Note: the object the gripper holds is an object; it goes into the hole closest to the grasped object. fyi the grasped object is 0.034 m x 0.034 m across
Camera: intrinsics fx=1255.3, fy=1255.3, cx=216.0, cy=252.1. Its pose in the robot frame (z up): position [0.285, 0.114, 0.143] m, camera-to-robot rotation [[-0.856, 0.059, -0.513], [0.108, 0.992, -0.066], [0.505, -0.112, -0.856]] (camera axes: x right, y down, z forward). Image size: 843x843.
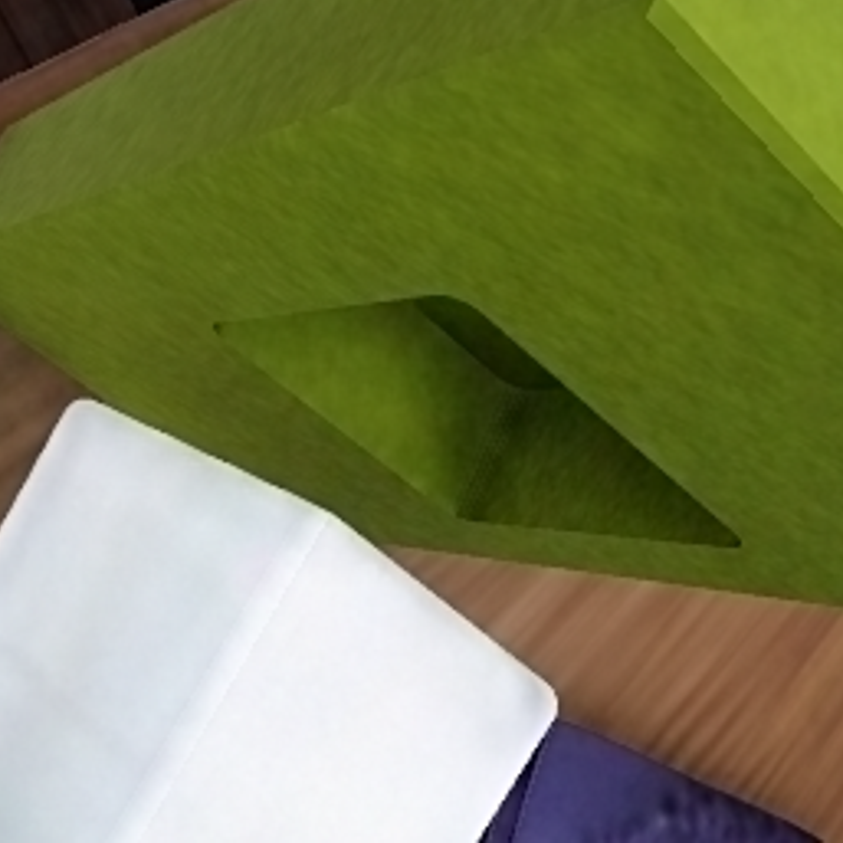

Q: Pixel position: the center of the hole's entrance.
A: (456, 428)

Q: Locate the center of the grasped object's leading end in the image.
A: (312, 536)

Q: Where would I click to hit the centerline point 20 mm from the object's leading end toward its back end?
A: (182, 759)

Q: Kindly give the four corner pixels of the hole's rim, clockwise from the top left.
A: (203, 324), (457, 291), (754, 550), (455, 519)

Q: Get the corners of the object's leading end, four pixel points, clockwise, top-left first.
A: (70, 385), (334, 508), (575, 700), (299, 554)

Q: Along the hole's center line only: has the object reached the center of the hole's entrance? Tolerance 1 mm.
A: no

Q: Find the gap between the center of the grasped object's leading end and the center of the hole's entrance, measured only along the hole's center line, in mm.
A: 14.1 mm

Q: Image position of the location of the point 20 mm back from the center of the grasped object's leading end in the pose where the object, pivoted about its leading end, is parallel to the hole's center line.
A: (198, 770)

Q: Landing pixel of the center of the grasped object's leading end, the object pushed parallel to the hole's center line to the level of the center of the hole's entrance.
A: (383, 392)

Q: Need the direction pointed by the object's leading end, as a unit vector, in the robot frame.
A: [-0.62, -0.77, 0.15]

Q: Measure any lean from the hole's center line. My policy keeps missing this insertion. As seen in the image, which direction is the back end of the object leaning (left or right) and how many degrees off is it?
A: Left, 4 degrees

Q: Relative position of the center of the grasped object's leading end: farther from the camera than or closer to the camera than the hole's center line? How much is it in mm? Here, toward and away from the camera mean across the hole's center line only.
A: closer, 0.3 mm

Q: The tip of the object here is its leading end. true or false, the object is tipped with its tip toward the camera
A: true

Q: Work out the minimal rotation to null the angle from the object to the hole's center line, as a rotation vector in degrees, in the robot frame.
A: [7, -6, -1]

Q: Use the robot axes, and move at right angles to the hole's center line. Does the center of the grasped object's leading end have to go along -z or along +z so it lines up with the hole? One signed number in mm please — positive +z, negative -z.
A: +3.7

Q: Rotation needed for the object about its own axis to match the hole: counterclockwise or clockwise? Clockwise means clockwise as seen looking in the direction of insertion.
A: counterclockwise
